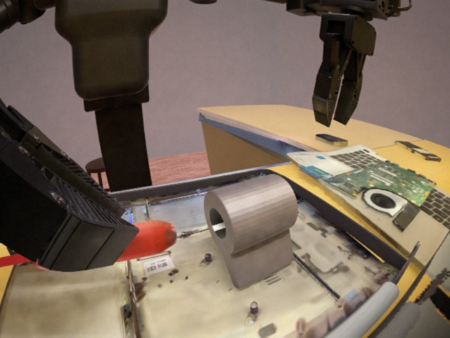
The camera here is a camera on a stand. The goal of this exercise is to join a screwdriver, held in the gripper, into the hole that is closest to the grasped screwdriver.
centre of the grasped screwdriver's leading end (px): (173, 231)
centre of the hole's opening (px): (217, 223)
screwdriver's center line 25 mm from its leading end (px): (136, 240)
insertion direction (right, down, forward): [0.88, -0.20, 0.44]
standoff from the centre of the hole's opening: 30.6 mm
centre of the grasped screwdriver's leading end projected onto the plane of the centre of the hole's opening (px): (215, 218)

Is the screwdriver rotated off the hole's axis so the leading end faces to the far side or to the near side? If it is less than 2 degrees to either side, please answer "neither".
far side

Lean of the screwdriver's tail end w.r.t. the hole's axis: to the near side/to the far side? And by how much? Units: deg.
15 degrees to the near side

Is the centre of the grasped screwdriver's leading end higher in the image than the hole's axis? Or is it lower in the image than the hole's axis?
higher

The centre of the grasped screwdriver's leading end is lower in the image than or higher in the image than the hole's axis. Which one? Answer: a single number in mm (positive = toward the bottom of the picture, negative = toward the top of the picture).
-3.6

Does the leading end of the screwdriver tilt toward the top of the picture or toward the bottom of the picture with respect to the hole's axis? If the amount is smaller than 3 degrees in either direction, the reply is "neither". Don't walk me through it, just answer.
neither
